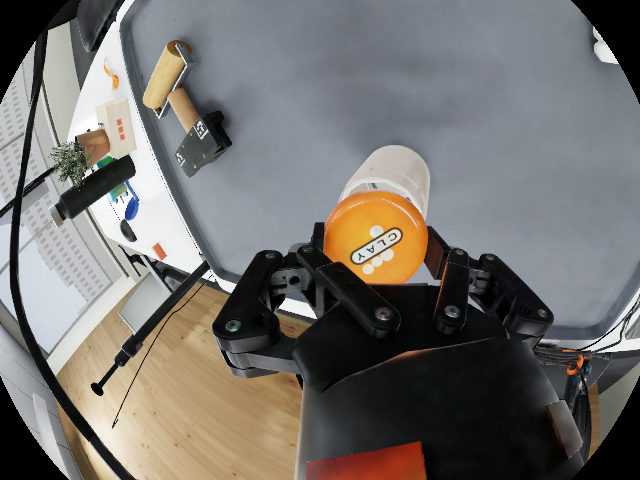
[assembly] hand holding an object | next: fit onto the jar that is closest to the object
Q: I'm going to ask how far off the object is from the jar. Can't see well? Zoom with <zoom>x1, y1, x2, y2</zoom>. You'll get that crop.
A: <zoom>300, 150, 460, 310</zoom>
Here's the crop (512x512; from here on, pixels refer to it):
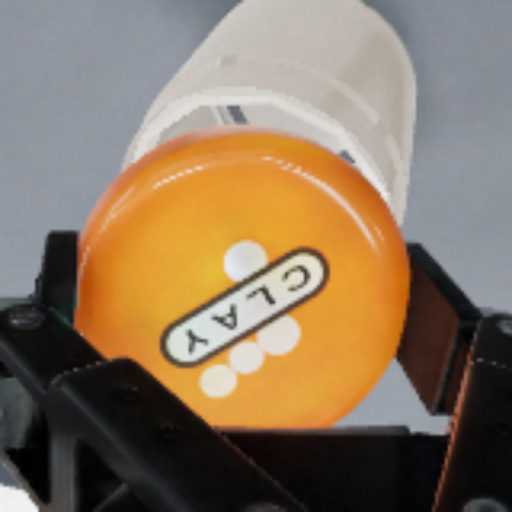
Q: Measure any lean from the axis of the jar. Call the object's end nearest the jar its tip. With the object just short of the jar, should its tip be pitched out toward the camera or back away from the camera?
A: Out toward the camera
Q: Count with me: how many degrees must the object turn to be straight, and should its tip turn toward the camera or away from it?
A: 24 degrees, toward the camera.
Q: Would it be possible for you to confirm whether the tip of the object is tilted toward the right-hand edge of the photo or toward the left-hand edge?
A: It is tilted toward the left-hand edge.
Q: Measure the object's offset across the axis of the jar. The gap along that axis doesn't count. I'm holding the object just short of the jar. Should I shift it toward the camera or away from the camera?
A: I should shift it toward the camera.
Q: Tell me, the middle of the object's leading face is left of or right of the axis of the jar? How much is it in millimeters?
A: right, 3 mm
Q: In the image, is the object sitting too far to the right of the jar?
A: Yes
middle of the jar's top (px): [252, 222]
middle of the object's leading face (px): [237, 288]
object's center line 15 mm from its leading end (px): [250, 315]
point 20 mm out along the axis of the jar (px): [230, 270]
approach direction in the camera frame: [0.42, -0.59, 0.69]
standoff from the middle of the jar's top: 19 mm
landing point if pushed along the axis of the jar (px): [257, 241]
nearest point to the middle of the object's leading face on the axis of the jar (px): [232, 267]
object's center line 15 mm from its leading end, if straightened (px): [219, 331]
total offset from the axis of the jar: 5 mm
